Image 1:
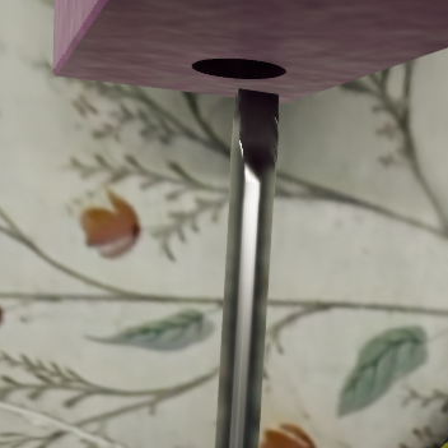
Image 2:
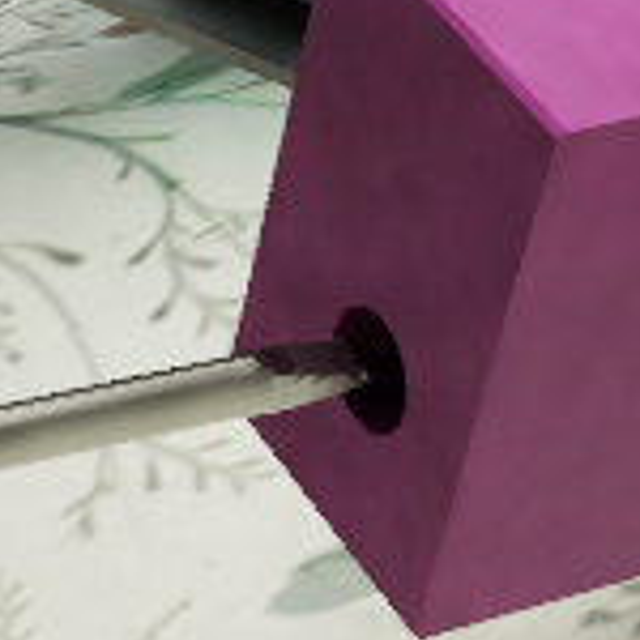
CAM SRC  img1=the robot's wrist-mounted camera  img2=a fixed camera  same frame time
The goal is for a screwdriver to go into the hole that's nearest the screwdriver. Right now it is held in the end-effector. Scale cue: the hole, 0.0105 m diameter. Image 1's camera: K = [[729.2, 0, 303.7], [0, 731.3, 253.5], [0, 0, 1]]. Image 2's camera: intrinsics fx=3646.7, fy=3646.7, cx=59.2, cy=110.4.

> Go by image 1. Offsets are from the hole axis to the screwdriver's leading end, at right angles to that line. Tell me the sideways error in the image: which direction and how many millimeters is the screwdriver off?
Right, 2.1 mm

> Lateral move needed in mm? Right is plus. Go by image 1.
-2.1 mm

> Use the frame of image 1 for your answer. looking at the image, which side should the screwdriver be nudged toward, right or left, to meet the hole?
left

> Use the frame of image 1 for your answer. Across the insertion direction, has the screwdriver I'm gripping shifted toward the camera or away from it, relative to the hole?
It has shifted toward the camera.

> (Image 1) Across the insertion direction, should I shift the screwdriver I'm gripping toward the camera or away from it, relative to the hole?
I should shift it away from the camera.
